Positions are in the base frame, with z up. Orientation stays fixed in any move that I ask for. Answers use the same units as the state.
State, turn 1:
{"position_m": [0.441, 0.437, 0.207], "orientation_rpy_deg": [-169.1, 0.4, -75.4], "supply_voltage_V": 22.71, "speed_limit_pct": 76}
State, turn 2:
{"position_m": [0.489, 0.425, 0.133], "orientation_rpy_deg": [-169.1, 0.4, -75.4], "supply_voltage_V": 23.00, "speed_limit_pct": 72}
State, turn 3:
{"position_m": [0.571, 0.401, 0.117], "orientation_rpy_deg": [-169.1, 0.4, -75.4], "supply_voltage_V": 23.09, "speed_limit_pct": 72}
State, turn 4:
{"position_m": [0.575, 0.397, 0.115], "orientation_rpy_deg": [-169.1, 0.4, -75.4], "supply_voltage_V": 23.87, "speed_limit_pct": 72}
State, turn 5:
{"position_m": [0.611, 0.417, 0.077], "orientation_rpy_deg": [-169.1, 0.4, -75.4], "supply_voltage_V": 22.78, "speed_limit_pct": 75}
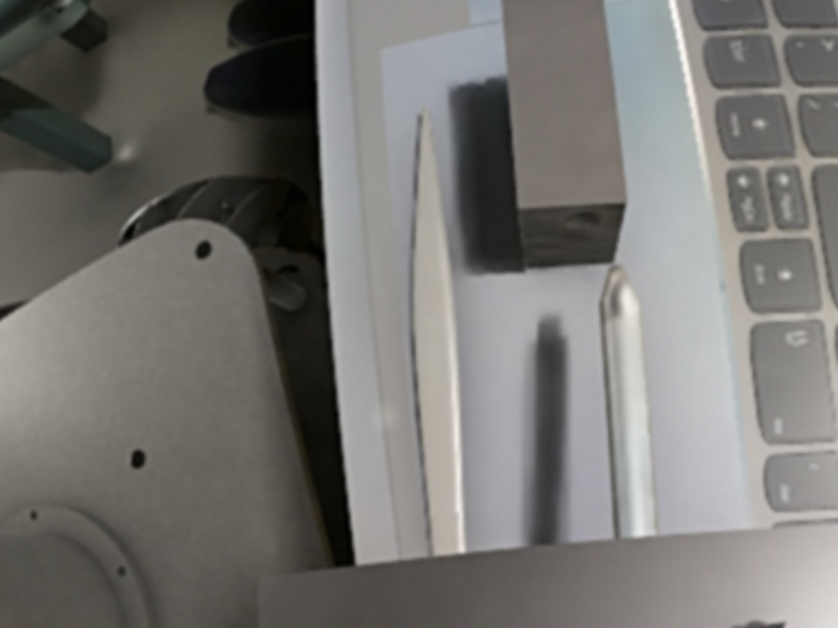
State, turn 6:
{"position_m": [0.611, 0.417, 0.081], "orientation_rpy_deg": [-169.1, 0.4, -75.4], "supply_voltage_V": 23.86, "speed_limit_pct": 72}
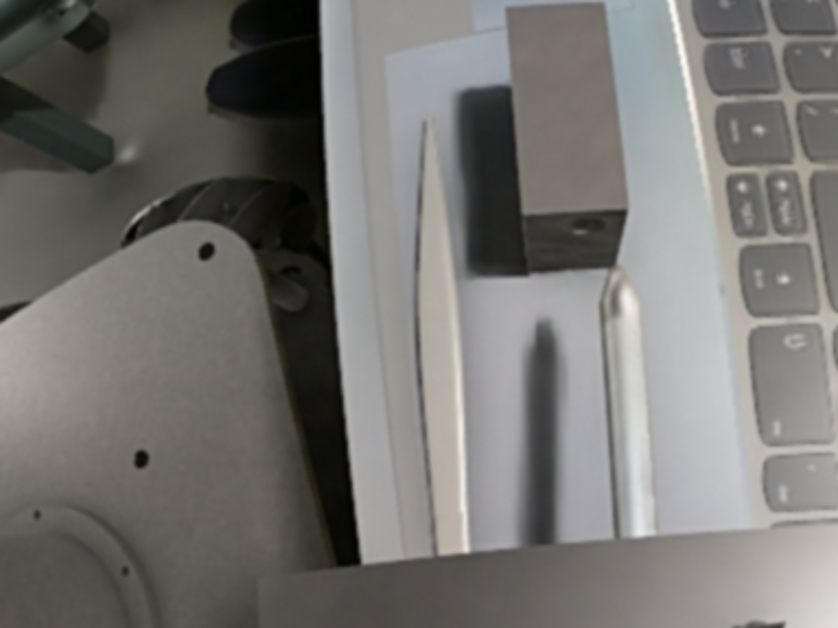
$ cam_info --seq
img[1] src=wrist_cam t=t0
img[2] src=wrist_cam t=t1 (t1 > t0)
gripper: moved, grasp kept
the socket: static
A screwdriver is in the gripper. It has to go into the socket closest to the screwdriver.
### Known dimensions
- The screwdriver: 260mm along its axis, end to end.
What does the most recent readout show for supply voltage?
23.86 V
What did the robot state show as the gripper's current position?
[0.611, 0.417, 0.081]
